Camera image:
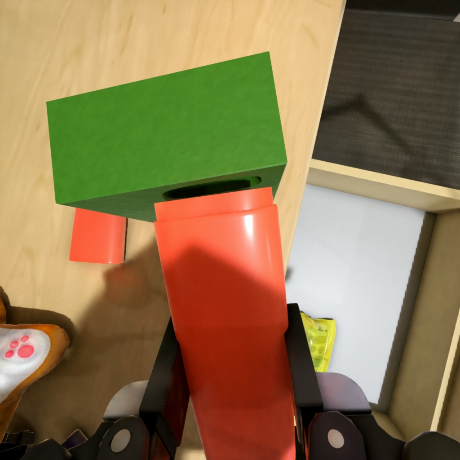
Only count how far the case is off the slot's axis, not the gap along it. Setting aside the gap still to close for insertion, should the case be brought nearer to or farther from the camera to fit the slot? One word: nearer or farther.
farther
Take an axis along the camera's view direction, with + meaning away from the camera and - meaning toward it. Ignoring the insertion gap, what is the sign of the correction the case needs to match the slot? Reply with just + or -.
+
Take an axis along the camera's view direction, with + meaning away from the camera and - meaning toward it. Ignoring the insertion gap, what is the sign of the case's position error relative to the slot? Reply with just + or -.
-
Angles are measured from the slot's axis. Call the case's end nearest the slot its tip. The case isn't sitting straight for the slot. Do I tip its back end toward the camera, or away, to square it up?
Toward
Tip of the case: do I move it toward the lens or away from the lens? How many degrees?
Away from the lens, 12°
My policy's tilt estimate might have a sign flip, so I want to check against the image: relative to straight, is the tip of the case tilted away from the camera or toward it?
The tip is tilted toward the camera.
